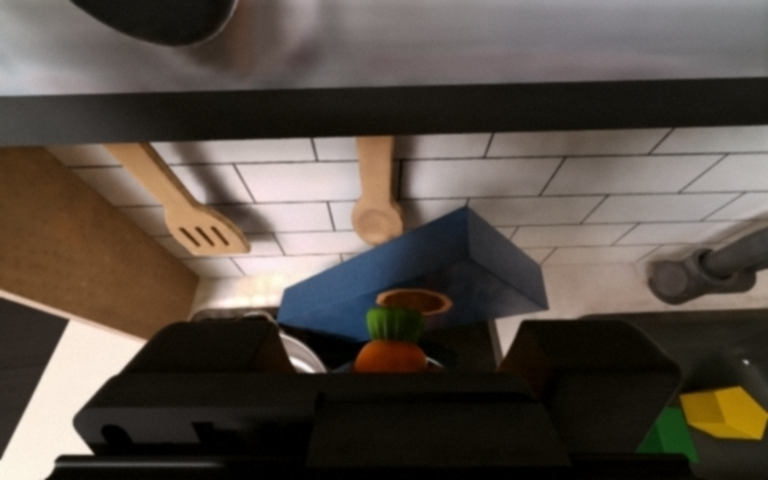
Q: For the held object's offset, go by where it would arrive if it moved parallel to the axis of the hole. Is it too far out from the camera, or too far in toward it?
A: Too far in toward the camera, 4.6 mm.
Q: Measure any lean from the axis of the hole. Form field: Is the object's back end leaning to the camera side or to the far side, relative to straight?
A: The back end leans 5° to the far side.
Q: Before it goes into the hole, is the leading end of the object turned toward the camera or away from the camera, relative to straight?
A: toward
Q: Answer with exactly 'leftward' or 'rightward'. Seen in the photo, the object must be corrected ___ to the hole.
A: rightward
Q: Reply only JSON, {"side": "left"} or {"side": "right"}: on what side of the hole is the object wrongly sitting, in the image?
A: {"side": "left"}
